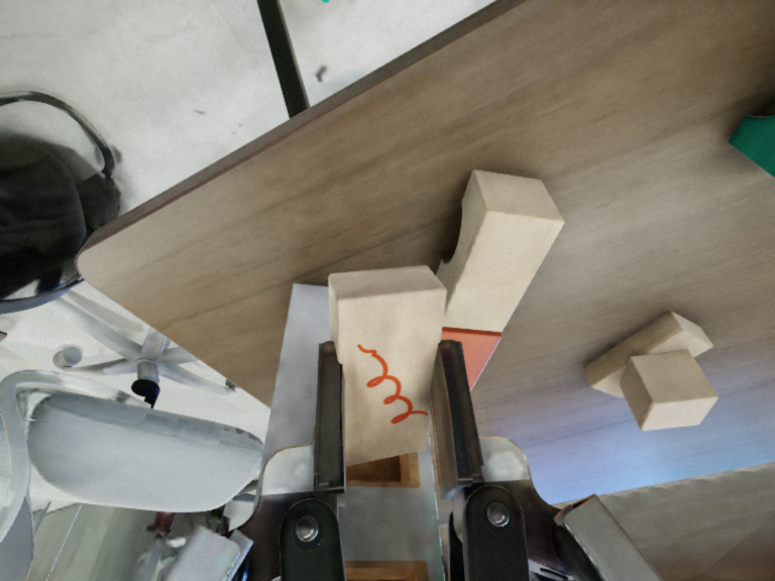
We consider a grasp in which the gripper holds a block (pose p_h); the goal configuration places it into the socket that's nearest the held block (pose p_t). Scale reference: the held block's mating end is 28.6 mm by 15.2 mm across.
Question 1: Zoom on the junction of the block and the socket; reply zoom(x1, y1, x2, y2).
zoom(200, 231, 550, 581)
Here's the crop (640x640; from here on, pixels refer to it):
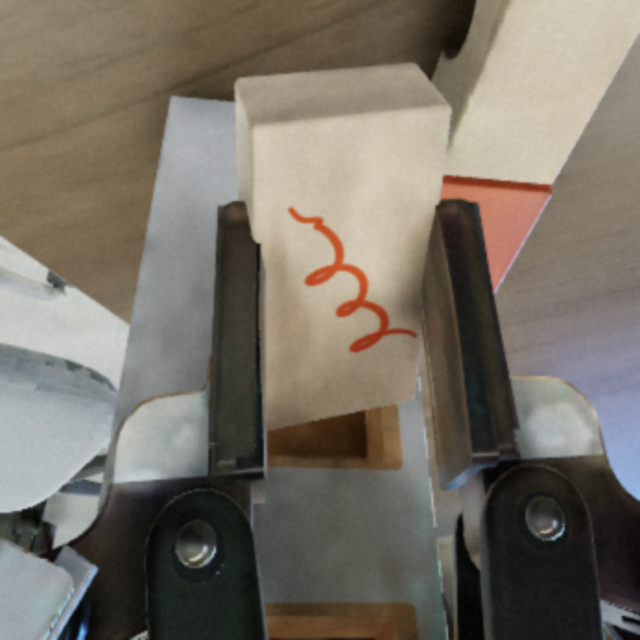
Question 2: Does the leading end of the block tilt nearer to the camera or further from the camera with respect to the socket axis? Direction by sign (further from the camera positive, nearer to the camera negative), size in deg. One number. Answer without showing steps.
-13
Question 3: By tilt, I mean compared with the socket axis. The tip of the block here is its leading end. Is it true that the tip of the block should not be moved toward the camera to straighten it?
Yes
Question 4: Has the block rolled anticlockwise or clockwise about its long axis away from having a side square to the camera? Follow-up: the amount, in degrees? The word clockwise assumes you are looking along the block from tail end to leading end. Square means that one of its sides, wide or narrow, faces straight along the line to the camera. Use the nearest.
anticlockwise, 17 deg
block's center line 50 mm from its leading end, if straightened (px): (383, 216)
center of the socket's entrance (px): (303, 410)
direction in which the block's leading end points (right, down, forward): [-0.04, 0.87, 0.49]
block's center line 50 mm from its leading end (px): (338, 151)
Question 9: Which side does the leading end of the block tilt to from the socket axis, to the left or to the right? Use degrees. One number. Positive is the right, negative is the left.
11
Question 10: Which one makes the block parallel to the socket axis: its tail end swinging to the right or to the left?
right
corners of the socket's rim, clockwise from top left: (225, 363), (378, 370), (384, 459), (218, 454)
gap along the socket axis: 13 mm
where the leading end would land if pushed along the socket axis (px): (317, 413)
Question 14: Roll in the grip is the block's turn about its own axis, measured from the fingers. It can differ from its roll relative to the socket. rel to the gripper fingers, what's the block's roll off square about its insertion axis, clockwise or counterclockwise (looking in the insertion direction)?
counterclockwise
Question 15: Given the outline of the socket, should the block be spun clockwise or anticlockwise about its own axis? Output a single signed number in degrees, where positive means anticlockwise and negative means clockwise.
-12
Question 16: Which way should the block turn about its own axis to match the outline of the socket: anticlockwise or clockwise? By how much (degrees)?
clockwise, 12 deg
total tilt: 17 deg
